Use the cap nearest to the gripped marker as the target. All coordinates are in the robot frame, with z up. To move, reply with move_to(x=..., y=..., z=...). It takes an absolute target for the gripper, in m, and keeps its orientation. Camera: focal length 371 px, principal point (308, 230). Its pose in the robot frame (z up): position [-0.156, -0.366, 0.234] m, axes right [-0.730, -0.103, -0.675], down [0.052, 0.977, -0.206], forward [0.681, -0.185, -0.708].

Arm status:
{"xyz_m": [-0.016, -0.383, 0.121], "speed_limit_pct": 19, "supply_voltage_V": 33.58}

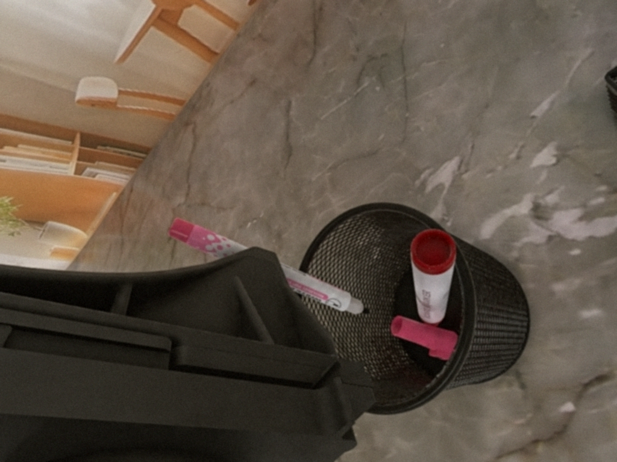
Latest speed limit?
19%
